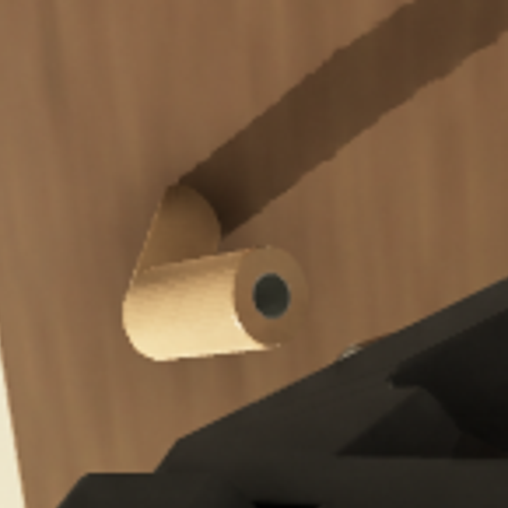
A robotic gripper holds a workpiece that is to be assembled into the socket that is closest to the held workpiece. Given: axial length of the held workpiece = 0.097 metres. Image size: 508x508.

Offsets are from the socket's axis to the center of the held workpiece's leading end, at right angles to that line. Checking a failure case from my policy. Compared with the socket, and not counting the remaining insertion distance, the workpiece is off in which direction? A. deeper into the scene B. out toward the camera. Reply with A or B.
A
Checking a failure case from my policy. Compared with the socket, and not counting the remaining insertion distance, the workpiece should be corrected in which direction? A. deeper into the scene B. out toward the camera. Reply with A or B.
B
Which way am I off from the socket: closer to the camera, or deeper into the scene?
Deeper into the scene.
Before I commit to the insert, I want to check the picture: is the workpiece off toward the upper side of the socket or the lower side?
It's off toward the lower side in the picture.
